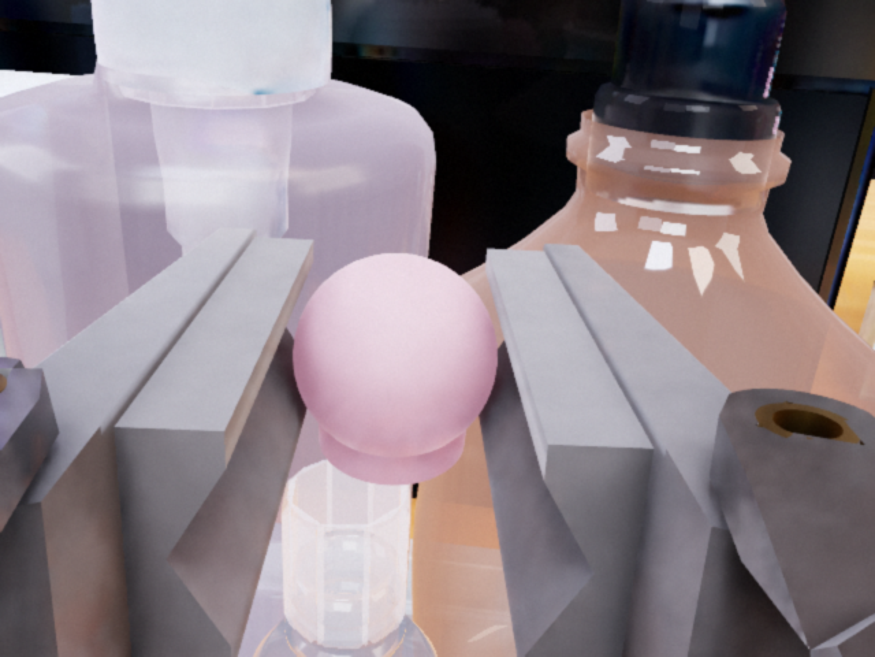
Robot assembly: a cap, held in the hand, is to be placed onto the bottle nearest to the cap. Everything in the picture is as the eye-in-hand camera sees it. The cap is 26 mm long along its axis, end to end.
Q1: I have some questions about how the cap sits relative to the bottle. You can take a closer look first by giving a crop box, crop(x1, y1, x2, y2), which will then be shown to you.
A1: crop(160, 140, 620, 600)
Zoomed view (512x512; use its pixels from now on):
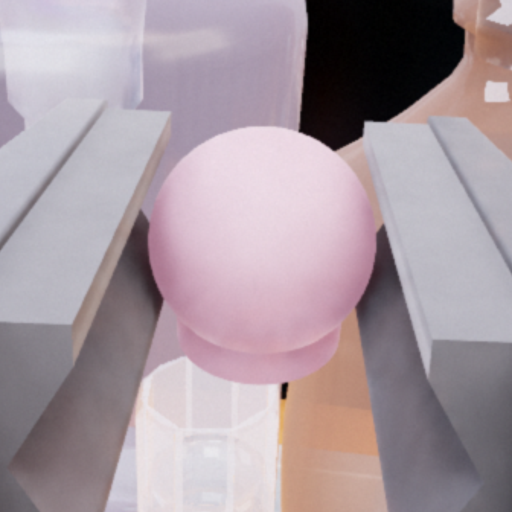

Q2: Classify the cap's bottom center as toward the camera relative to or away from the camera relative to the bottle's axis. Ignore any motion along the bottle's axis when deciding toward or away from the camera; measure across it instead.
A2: Toward

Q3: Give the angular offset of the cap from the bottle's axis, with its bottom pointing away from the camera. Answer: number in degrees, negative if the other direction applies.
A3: 5

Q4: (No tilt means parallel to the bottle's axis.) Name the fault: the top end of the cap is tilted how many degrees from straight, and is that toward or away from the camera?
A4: 5 degrees toward the camera

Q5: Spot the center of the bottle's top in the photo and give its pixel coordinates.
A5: (209, 390)

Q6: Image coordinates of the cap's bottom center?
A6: (258, 332)

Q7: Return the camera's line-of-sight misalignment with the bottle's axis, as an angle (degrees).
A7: 54°

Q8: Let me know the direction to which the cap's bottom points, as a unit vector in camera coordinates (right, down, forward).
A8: [-0.06, 0.86, 0.51]

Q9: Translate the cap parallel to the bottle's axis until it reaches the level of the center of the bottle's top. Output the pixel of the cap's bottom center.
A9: (255, 405)

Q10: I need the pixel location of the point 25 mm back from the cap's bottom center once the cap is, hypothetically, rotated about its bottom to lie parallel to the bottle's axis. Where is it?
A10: (266, 136)
